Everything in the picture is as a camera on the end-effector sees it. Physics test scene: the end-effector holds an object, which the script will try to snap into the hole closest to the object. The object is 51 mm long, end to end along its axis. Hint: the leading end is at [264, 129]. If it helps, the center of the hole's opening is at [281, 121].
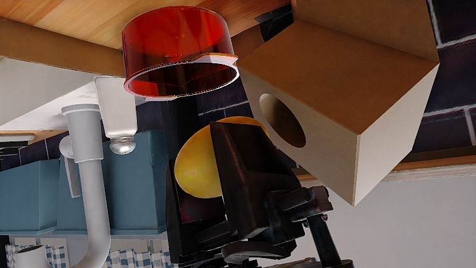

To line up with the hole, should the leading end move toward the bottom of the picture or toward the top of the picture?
down
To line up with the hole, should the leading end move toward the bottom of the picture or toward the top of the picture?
down
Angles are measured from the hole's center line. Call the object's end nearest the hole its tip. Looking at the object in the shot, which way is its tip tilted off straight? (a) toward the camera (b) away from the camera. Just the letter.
b
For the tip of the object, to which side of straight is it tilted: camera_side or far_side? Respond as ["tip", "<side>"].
["tip", "far_side"]
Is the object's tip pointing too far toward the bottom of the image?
Yes
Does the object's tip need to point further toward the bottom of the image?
No
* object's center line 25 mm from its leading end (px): [224, 154]
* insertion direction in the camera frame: [0.77, -0.60, 0.23]
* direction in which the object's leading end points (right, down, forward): [0.81, -0.51, 0.29]
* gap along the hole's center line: 10.1 mm
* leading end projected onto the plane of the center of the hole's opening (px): [278, 117]
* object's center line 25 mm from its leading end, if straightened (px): [226, 158]
